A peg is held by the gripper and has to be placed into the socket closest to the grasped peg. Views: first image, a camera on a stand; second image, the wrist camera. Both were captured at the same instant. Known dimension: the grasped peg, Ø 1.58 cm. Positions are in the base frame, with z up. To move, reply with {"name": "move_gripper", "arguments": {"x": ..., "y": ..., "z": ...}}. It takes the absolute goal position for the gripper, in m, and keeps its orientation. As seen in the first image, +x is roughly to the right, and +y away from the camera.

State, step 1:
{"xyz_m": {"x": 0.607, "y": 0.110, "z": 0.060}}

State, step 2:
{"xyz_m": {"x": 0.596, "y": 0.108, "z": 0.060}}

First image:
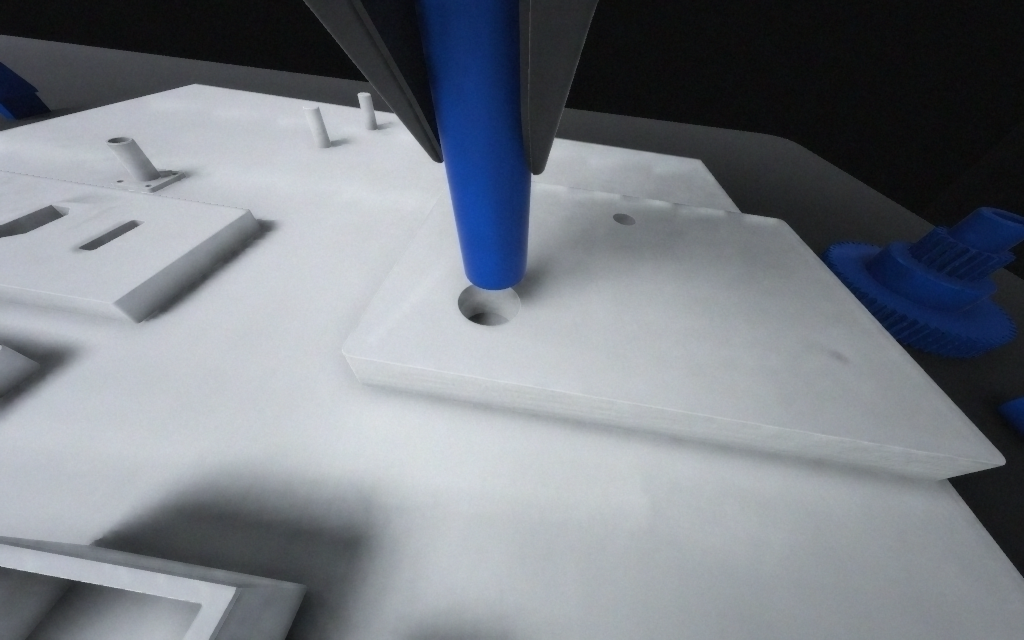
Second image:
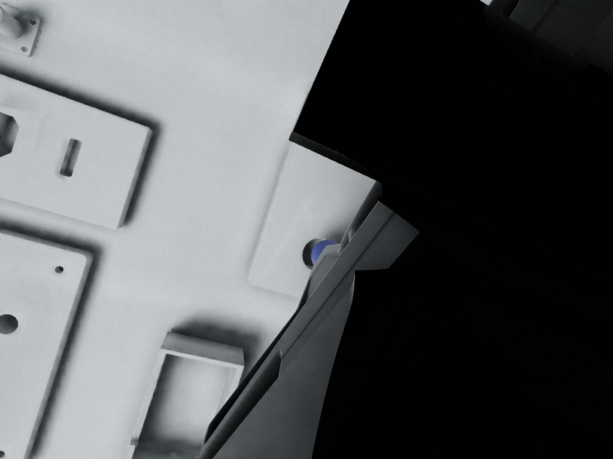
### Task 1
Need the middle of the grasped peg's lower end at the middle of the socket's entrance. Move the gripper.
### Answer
{"name": "move_gripper", "arguments": {"x": 0.595, "y": 0.107, "z": 0.049}}
